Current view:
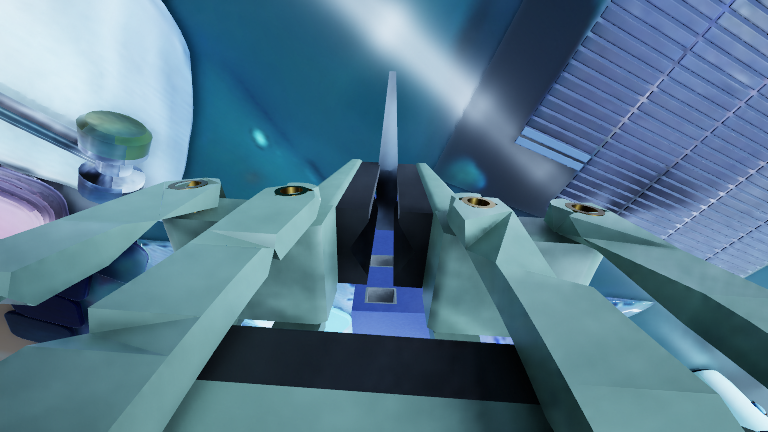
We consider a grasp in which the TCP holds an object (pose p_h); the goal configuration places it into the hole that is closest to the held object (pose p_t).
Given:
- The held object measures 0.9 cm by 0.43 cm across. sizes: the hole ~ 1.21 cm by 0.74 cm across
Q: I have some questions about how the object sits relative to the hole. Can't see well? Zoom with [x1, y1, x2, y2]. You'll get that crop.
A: [300, 130, 460, 290]
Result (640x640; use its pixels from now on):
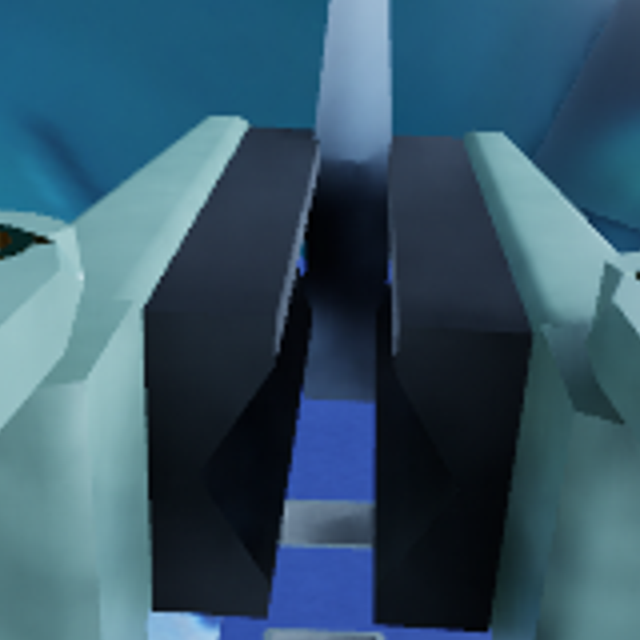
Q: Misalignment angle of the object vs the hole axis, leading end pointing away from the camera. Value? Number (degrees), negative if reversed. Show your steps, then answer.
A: If it were straight, the object would be seen about 53° from end-on
It's seen about 61° from end-on
Its rear end leans 61 - 53 = 8° farther from the camera, so its leading end points closer to the camera
Answer: -8
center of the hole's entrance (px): (327, 523)
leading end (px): (340, 393)
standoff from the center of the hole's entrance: 22.8 mm
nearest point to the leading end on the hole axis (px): (334, 381)
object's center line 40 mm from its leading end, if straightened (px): (359, 40)
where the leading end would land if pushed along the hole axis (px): (332, 535)
